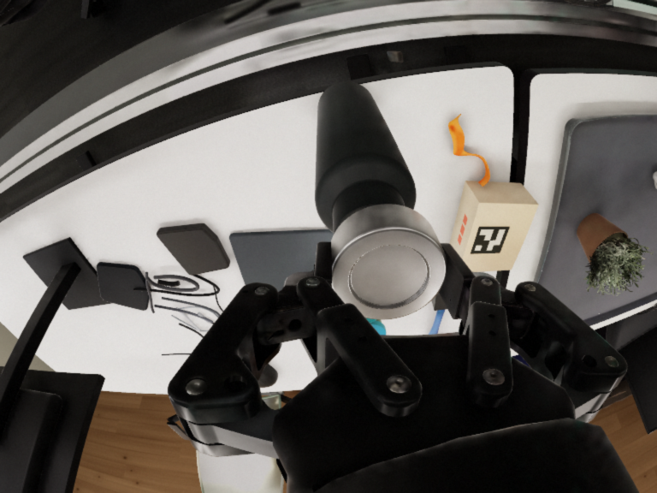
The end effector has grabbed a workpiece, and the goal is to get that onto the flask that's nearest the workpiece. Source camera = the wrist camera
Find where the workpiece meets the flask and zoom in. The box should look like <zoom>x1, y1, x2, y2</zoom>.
<zoom>280, 100, 500, 320</zoom>
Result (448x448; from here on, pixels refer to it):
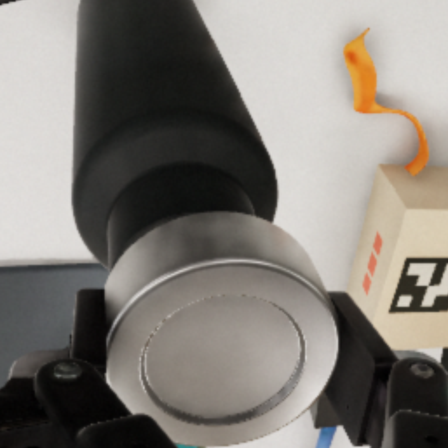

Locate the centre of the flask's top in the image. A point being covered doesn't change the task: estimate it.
(191, 281)

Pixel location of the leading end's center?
(211, 310)

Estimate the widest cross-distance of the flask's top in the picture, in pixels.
163 px

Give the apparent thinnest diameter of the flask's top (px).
125 px

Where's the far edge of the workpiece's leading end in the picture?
(226, 390)

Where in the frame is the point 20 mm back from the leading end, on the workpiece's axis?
(223, 360)

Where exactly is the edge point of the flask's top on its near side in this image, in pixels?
(177, 214)

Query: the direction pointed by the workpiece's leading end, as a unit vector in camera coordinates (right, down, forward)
[0.00, -0.56, 0.83]

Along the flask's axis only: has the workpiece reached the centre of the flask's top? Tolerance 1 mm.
No

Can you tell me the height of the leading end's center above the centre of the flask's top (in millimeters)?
27.2 mm

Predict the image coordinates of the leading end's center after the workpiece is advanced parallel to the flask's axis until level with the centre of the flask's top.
(197, 246)

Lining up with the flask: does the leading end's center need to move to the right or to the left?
Left

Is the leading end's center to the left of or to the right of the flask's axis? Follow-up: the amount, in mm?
Right, 3.9 mm

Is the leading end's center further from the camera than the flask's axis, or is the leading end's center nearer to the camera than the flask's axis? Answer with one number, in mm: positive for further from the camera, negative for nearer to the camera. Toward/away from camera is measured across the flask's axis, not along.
-12.4

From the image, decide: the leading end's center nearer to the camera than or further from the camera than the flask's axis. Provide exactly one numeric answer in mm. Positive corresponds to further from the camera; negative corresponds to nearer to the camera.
-12.4

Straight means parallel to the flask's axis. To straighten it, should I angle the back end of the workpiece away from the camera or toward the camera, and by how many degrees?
Away from the camera, 7 degrees
